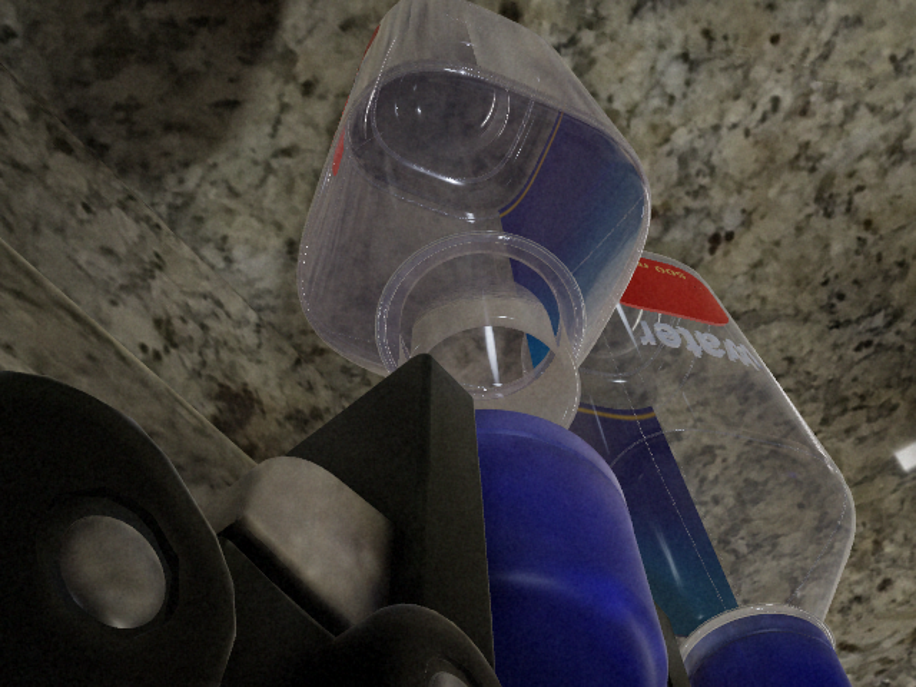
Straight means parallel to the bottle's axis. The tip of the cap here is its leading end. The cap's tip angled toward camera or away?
away
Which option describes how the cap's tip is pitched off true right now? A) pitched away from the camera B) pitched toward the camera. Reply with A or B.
A
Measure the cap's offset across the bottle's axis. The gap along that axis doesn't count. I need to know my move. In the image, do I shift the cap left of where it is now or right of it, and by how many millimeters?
Right of it, 2.2 mm
